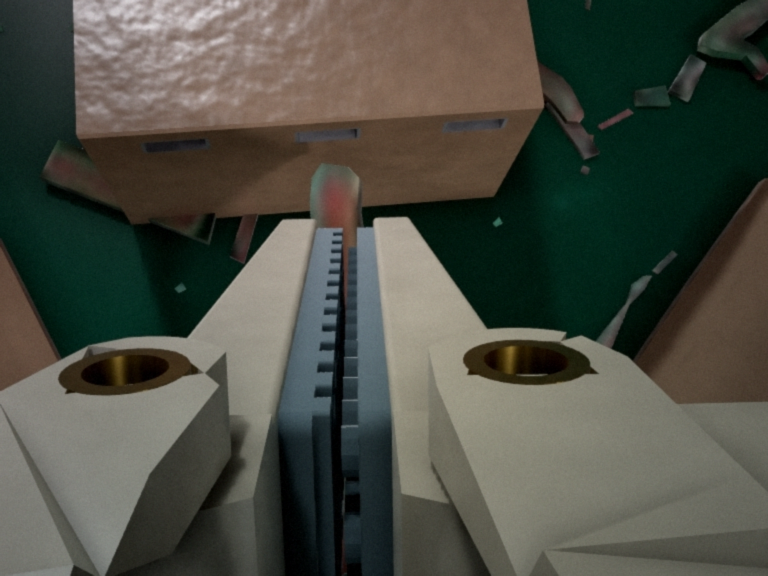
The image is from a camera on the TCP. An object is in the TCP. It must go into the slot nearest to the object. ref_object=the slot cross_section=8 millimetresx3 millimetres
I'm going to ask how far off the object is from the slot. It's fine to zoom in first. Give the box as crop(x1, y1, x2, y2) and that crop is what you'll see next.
crop(260, 90, 410, 240)
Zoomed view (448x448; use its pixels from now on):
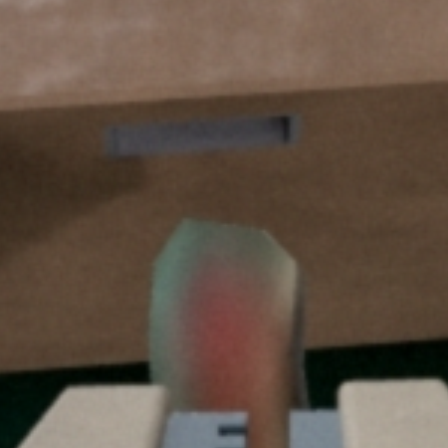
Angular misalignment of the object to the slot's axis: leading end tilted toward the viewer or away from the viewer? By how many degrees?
1° toward
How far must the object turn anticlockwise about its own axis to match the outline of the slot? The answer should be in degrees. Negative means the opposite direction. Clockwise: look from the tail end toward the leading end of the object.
-17
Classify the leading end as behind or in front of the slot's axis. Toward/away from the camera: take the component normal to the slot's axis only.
In front
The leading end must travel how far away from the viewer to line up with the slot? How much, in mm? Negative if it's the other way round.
3
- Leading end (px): [218, 220]
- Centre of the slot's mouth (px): [202, 135]
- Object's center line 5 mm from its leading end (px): [226, 327]
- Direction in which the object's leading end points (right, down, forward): [-0.09, -0.97, 0.23]
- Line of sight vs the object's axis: 68°
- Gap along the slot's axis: 5 mm
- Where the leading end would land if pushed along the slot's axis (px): [206, 110]
